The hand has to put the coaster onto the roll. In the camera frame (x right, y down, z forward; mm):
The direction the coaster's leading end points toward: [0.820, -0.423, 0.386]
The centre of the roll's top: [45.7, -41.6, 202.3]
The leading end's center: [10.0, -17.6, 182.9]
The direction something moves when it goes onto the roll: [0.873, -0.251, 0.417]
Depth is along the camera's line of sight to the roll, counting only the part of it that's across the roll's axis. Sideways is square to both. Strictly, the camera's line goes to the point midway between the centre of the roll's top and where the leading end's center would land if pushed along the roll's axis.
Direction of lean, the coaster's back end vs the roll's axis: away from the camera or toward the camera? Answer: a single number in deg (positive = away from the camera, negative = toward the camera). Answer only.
0
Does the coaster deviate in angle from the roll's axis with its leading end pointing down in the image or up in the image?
up
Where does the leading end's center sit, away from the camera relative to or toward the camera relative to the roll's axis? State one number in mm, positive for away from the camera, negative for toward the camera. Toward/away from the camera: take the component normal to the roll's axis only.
-2.3
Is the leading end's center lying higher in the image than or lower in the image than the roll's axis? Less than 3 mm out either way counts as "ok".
lower
